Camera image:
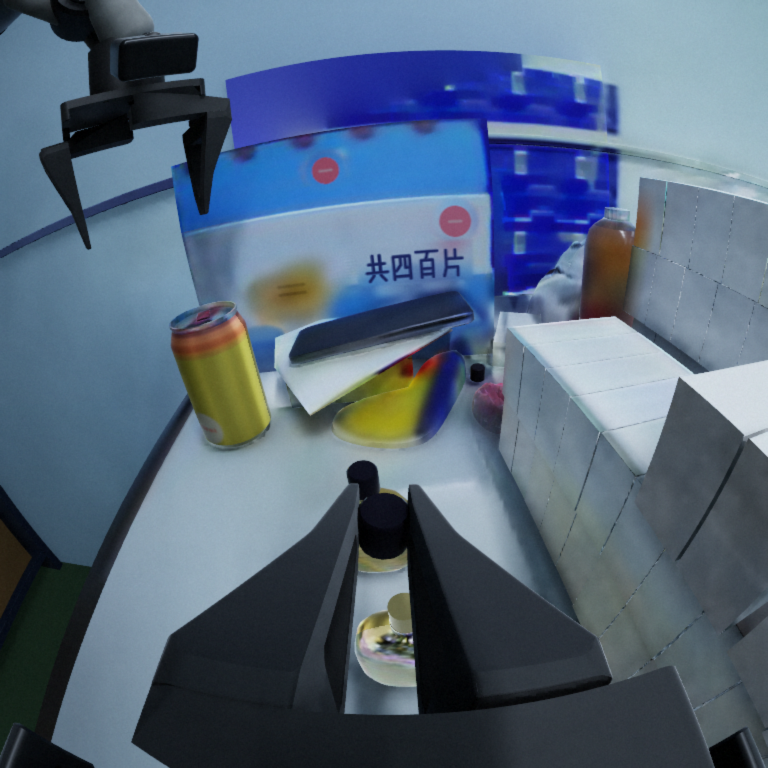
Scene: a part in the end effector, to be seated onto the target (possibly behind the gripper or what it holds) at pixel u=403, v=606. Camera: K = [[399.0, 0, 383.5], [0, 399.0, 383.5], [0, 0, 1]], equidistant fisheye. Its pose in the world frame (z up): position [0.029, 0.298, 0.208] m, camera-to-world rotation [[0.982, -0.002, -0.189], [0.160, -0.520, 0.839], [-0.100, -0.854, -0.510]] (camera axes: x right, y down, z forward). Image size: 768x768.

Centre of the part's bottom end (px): x=383, y=540
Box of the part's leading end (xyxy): [358, 521, 409, 560]
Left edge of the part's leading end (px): x=358, y=542
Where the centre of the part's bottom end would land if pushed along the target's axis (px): x=393, y=593
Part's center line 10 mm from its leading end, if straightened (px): x=380, y=519
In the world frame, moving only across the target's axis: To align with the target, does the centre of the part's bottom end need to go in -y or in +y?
-y
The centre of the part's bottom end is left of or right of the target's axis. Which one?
Left
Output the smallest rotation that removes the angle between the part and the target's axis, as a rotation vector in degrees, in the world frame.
[1, -6, 0]
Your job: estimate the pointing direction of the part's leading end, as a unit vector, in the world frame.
[-0.11, -0.02, -0.99]
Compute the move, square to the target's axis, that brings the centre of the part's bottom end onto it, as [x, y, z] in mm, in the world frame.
[4.5, -5.2, 0.0]
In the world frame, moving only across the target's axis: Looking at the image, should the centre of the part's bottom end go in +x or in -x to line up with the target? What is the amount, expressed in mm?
4.5 mm +x
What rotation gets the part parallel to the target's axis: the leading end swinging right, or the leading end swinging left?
Right
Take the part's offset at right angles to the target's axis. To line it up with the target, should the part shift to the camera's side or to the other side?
the camera's side
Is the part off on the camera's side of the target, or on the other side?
the other side
